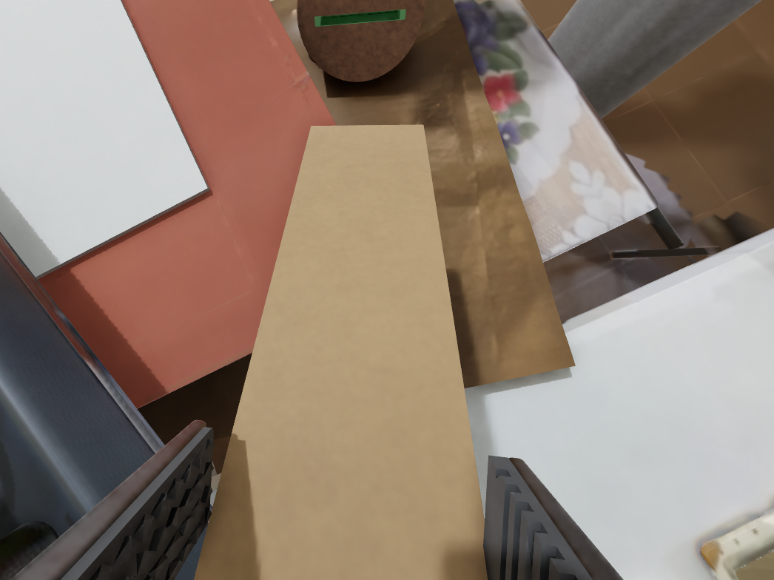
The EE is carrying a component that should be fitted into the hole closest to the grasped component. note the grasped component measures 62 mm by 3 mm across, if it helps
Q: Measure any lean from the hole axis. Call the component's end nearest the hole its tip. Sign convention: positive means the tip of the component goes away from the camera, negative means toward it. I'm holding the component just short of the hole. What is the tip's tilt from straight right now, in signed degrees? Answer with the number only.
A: 4.7
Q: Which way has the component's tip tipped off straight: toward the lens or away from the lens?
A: Away from the lens, by 4.7°.
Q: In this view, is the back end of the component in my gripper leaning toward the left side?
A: Yes
